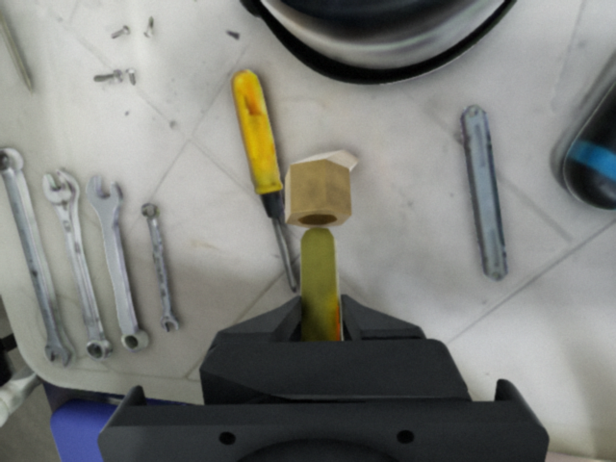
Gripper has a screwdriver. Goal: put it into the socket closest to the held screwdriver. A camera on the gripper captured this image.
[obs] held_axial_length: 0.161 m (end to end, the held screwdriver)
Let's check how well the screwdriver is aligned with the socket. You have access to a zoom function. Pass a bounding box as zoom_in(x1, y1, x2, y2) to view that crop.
zoom_in(210, 210, 380, 380)
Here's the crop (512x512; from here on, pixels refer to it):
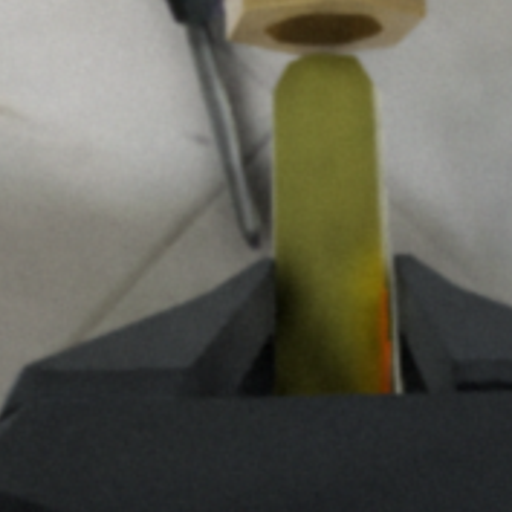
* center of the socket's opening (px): (323, 30)
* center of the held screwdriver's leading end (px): (324, 60)
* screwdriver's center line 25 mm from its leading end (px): (328, 196)
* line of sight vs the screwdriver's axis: 70 degrees
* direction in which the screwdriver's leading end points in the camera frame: [-0.02, -0.94, 0.33]
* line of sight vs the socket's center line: 73 degrees
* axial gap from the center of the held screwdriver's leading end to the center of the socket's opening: 5.1 mm
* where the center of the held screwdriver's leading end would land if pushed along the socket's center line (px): (323, 34)
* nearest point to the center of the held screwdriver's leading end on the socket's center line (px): (324, 57)
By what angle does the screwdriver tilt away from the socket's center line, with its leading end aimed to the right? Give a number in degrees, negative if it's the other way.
0
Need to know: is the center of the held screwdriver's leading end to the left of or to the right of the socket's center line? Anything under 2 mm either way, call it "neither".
neither
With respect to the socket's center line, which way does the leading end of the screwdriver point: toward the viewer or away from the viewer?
away
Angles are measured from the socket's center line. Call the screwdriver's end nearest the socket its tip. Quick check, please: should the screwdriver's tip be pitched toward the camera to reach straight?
Yes
